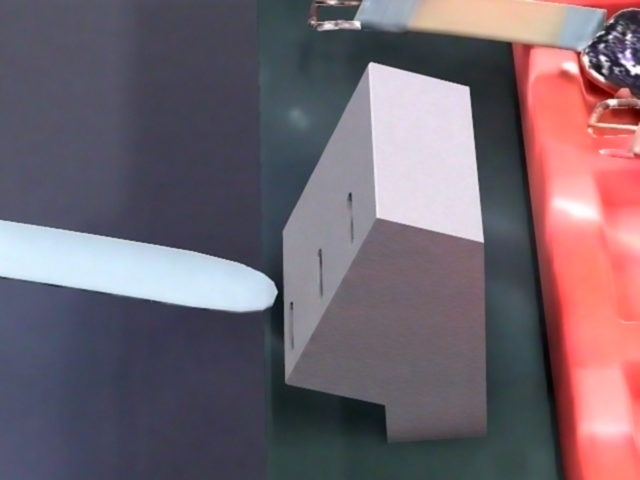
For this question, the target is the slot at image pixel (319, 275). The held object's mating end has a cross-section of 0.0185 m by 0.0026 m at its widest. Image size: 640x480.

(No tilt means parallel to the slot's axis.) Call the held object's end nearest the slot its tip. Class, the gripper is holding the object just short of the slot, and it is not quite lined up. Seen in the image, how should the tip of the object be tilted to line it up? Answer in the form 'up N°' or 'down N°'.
down 3°
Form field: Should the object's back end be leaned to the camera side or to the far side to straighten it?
The back end should be leaned 3° to the camera side.
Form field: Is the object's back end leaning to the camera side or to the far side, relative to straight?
The back end leans 3° to the far side.
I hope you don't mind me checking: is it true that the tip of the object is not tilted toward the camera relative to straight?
No
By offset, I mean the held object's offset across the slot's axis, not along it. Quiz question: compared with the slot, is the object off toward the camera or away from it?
Toward it
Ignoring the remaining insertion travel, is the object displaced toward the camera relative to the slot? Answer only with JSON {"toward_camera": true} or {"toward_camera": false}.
{"toward_camera": true}
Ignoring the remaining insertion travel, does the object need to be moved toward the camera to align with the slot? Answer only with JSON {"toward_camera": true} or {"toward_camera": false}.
{"toward_camera": false}
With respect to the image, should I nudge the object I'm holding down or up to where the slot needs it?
up
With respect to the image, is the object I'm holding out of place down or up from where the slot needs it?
down
